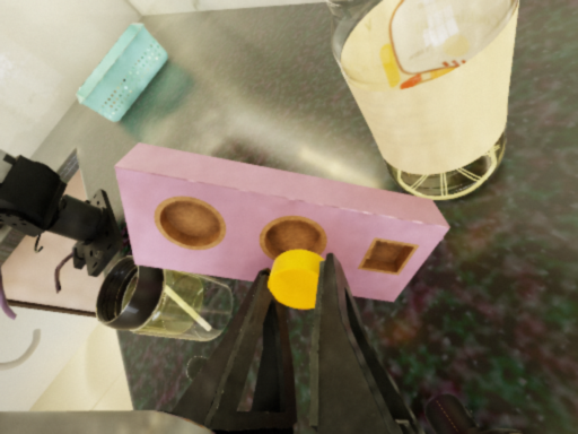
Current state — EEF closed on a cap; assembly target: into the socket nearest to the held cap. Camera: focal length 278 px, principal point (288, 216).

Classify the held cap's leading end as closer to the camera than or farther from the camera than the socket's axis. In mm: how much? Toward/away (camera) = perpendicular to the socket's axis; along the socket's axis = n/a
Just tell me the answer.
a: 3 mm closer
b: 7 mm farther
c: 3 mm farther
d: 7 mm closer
c
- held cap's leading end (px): (301, 269)
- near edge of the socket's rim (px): (292, 219)
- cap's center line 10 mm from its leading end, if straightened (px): (302, 285)
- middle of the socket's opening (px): (293, 242)
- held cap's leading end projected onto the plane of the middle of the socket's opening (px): (301, 245)
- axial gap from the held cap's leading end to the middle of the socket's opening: 17 mm
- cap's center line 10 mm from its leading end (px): (299, 285)

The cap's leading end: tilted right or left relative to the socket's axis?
right

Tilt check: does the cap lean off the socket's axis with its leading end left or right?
right
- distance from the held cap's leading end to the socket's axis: 5 mm
